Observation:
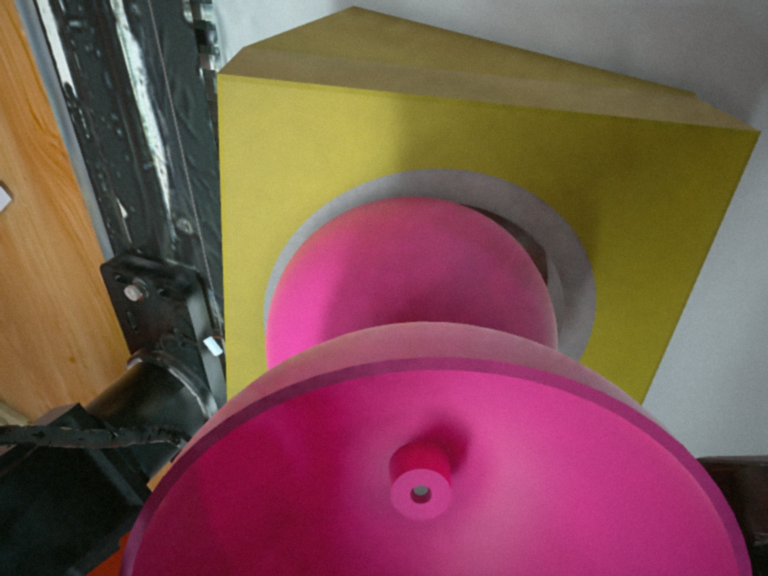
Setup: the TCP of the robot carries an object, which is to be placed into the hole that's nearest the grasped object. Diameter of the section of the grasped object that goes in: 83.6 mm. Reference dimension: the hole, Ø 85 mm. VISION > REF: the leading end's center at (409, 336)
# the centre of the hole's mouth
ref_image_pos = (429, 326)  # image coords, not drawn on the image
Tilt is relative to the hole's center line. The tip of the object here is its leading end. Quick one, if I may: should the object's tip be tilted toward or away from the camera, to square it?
Toward

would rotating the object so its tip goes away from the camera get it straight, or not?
no

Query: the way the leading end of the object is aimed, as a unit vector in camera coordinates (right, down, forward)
[0.01, -0.31, 0.95]

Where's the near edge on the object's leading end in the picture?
(390, 197)

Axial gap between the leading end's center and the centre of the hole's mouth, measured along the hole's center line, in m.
0.0114 m

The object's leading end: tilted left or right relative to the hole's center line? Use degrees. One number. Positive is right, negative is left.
0

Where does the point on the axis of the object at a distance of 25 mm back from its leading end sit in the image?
(412, 374)

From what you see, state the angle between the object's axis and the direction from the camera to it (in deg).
23°

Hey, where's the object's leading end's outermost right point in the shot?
(551, 318)

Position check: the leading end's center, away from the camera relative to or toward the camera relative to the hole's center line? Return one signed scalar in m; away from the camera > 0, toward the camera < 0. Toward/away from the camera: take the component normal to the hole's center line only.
-0.0054

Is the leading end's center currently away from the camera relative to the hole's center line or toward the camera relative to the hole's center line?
Toward

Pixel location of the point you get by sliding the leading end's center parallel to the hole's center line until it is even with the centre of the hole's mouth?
(407, 315)

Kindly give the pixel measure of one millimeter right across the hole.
3.2
